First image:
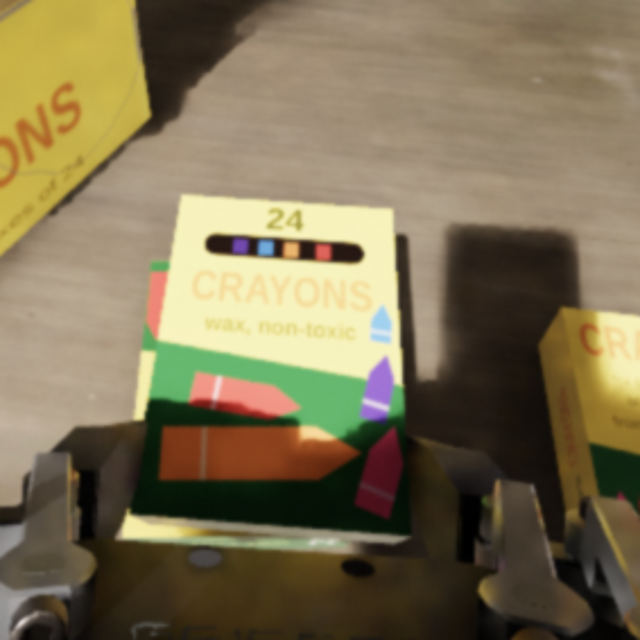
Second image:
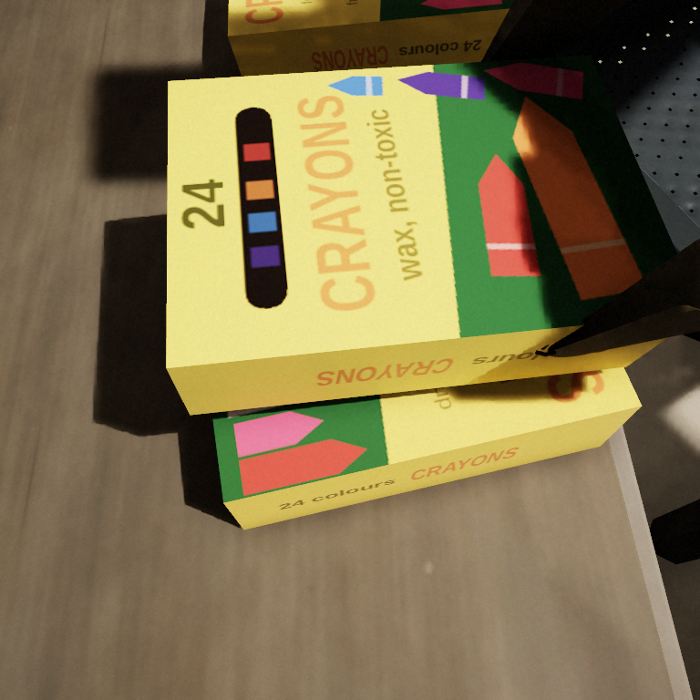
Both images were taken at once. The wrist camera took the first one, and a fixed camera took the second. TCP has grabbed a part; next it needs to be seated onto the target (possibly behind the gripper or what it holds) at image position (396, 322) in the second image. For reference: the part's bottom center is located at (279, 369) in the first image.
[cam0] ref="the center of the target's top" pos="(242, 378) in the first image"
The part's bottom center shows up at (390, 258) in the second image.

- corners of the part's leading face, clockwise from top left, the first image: (191, 235), (381, 247), (395, 544), (148, 526)
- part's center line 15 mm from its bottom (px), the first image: (282, 351)
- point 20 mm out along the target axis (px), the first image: (243, 350)
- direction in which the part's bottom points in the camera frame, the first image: [-0.02, 0.55, 0.84]
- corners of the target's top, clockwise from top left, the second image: (190, 250), (536, 176), (643, 407), (221, 504)
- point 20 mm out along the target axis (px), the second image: (398, 277)
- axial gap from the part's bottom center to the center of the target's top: 10.1 mm
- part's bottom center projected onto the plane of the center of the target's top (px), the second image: (390, 281)
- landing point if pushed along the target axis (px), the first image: (278, 382)
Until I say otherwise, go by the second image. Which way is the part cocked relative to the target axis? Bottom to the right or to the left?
left
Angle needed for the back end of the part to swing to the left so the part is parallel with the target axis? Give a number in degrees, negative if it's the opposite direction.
5
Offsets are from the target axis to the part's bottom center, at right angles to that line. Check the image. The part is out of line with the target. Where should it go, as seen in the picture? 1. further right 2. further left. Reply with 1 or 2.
1
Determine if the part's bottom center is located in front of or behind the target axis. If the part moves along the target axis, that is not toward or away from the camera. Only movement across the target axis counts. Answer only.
behind
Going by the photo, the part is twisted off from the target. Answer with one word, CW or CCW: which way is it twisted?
CW
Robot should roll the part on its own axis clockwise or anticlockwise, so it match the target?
anticlockwise
